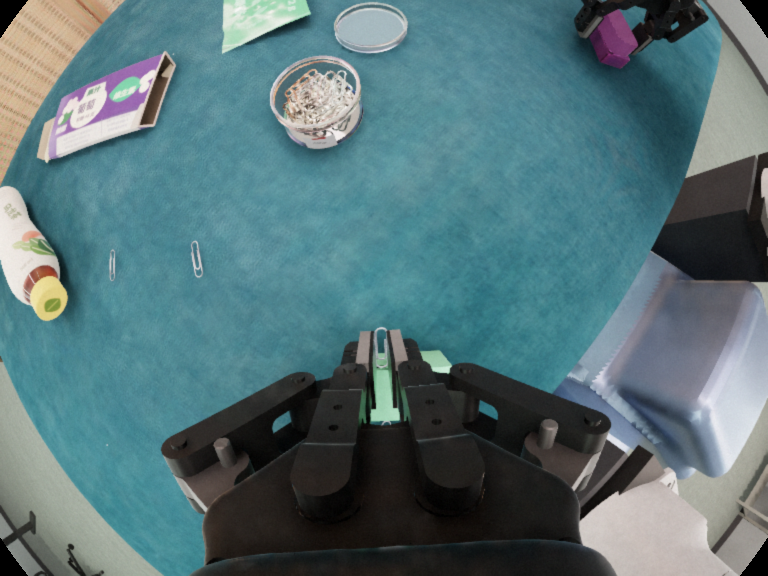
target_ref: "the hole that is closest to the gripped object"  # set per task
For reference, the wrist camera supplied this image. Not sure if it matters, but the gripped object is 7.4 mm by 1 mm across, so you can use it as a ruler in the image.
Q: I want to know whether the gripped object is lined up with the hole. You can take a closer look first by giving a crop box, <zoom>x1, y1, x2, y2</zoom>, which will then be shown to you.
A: <zoom>330, 300, 430, 400</zoom>
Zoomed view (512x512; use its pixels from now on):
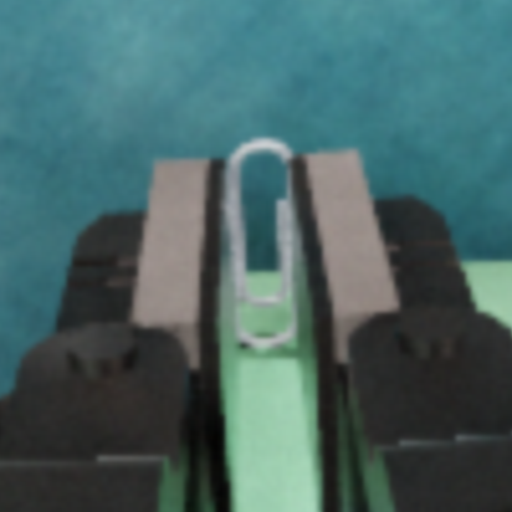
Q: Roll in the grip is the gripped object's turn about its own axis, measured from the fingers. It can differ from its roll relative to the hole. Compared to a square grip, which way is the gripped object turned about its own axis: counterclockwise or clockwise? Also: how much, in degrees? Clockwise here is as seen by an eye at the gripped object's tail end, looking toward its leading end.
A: Unclear from this view: somewhere between 14° clockwise and 20° counterclockwise. A closer look or another angle would help.
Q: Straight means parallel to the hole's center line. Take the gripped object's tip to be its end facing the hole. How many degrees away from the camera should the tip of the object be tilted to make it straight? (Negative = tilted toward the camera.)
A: -32°
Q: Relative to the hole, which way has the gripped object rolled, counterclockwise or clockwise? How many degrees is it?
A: Unclear from this view: somewhere between 11° clockwise and 23° counterclockwise. I'd look again from closer, or from another side.
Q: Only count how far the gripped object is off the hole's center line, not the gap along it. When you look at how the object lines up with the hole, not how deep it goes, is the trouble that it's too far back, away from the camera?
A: No
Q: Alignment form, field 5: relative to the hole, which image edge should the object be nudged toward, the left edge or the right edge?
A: Right edge
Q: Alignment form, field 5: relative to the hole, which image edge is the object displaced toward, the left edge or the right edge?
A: Left edge
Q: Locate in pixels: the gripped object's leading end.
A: (267, 345)
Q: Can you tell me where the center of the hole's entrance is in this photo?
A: (283, 340)
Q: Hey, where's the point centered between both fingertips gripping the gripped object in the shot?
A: (263, 278)
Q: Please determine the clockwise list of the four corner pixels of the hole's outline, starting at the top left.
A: (228, 336), (337, 331), (339, 345), (226, 350)
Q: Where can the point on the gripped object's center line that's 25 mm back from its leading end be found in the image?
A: (257, 165)
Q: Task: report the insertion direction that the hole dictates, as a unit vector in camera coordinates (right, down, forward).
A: [0.04, 1.00, 0.02]
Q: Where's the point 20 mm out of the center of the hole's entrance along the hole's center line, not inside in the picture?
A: (275, 161)
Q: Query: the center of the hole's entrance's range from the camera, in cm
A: 17.8 cm
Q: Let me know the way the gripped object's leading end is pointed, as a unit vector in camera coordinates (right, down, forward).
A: [0.04, 0.84, 0.54]
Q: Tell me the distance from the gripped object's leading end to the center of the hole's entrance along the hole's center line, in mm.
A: 1.9 mm
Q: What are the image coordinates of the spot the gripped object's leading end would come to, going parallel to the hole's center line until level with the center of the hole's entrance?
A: (268, 362)
